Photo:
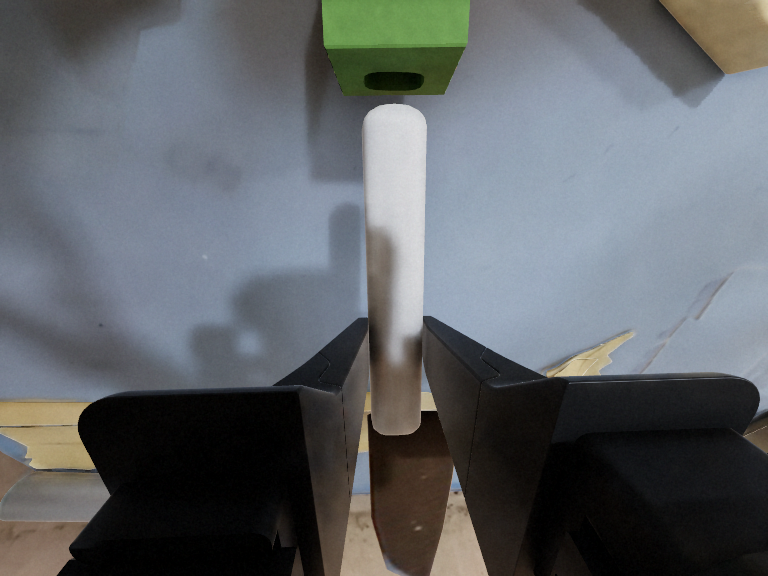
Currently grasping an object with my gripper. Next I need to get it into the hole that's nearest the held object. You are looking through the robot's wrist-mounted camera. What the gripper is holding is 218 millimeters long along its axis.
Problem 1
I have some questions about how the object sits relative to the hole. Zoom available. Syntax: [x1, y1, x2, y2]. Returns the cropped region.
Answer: [270, 0, 660, 390]
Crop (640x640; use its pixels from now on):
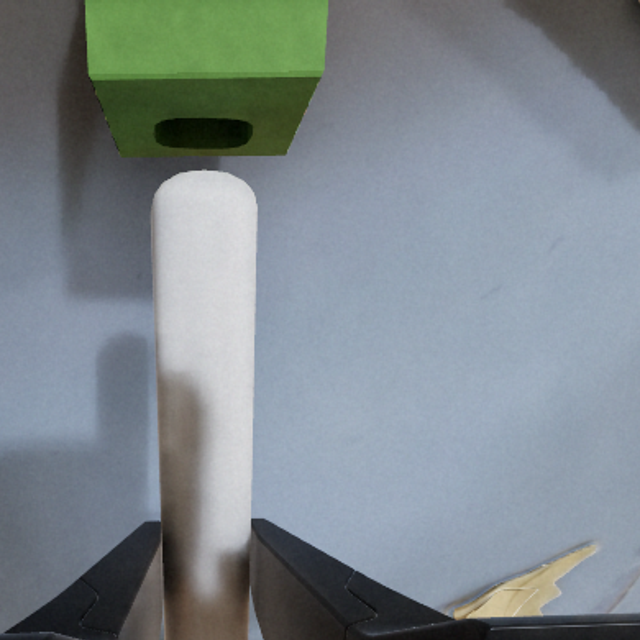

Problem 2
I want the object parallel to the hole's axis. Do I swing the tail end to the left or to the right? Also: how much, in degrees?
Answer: 1 degree left

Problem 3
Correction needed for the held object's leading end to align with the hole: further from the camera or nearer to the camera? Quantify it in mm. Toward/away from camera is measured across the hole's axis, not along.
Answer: 14.1 mm further

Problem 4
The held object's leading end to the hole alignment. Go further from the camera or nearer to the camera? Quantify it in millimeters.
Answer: 14.1 mm further

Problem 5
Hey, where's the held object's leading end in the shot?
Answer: (203, 173)

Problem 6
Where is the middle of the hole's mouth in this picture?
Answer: (203, 134)

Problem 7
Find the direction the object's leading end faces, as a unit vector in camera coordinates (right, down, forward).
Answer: [-0.01, -0.97, -0.26]

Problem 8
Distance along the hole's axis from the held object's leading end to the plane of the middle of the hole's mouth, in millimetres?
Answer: 11.8 mm

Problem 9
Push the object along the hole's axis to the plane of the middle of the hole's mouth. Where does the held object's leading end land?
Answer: (203, 99)
